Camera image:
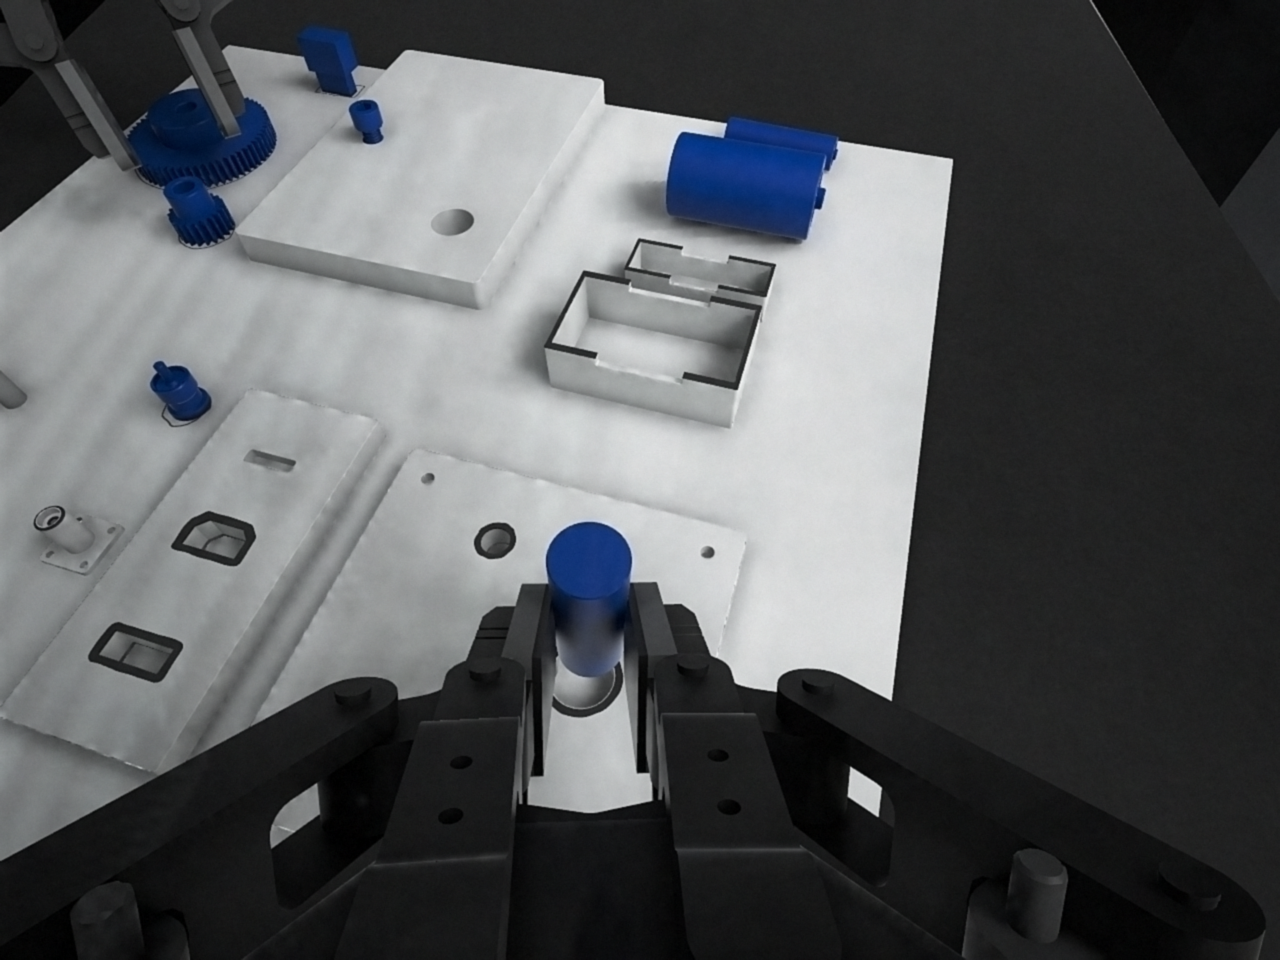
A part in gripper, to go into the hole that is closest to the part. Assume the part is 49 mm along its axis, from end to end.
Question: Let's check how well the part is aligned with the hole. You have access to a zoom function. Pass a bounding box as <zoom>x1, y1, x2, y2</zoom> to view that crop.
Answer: <zoom>440, 540, 700, 800</zoom>
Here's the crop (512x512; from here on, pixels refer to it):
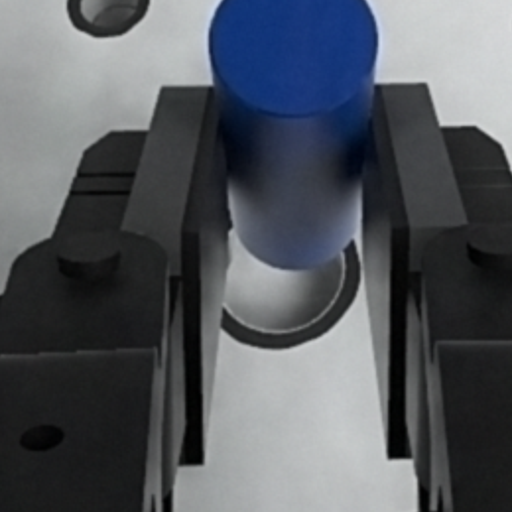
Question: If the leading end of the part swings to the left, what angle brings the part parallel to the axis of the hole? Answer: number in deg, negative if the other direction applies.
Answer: -3
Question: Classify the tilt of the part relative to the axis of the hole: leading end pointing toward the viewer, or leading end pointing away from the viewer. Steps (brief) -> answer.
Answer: If it were straight, the part would be seen about 22° from end-on
It's seen about 19° from end-on
Its upper end leans 22 - 19 = 3° toward the viewer, so its leading end points away from the viewer
Answer: away
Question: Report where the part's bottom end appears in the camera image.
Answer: (296, 207)
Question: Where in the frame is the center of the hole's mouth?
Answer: (279, 268)
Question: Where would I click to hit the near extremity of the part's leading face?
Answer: (308, 270)
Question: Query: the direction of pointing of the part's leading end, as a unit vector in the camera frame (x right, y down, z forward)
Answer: [-0.05, 0.52, 0.85]
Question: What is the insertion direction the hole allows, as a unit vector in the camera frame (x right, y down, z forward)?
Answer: [0.01, 0.56, 0.83]
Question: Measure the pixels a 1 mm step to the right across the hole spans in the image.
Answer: 7.5
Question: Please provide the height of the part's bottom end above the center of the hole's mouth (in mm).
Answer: 19.9 mm
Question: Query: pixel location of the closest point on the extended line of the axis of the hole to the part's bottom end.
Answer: (267, 213)
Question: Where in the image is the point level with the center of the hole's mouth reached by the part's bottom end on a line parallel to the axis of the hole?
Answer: (305, 262)
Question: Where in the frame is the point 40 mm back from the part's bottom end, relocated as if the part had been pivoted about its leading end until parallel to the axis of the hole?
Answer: (270, 58)
